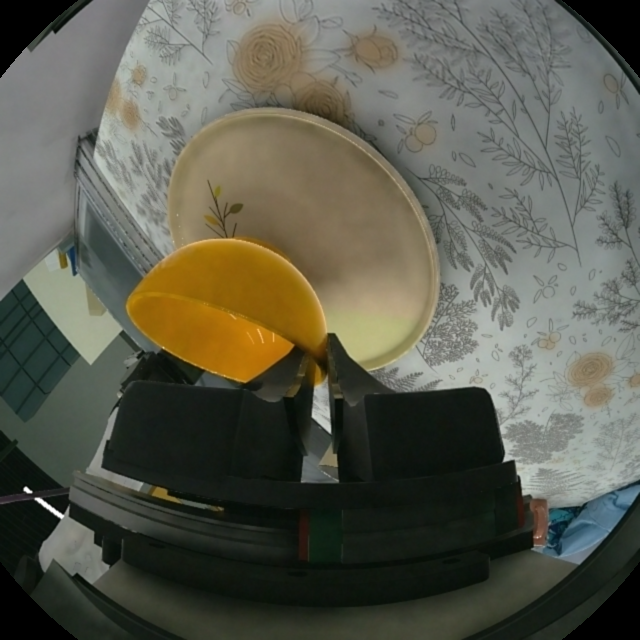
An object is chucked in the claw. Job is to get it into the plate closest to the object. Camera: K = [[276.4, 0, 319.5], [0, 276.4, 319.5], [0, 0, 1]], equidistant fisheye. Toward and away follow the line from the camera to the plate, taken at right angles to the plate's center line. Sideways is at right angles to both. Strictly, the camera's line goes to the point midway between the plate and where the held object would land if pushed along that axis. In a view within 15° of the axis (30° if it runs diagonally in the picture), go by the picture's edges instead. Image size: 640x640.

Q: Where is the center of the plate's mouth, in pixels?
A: [274, 273]
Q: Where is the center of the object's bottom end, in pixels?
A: [254, 267]
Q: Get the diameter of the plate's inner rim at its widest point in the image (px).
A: 297 px
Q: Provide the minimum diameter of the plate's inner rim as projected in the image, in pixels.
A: 220 px
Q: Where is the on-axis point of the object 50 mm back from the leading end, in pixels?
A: [226, 340]
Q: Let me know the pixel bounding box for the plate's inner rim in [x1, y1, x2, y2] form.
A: [168, 114, 432, 370]
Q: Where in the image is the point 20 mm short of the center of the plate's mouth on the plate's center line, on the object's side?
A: [257, 291]
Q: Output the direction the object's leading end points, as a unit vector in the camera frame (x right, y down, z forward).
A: [0.19, -0.86, 0.47]
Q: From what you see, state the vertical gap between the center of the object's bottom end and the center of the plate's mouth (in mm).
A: 13.2 mm
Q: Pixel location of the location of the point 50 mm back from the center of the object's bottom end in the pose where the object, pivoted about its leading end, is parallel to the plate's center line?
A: [202, 322]
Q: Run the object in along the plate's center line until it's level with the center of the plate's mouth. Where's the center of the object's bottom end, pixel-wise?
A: [266, 256]
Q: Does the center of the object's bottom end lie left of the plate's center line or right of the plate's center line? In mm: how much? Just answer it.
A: Left, 11.7 mm
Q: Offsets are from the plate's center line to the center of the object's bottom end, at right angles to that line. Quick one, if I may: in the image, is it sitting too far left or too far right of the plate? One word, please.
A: left
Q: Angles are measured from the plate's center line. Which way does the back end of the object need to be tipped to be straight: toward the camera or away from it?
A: The back end needs to be tipped toward the camera.
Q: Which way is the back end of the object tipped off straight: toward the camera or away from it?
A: The back end is tipped away from the camera.
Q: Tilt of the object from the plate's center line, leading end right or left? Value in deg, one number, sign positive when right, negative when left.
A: -19
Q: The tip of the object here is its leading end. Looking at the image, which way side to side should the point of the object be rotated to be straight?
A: Right
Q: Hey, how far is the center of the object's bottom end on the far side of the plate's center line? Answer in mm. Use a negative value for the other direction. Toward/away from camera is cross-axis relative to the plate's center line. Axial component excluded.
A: -6.7
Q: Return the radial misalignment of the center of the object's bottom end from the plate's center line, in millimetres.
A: 13.5 mm
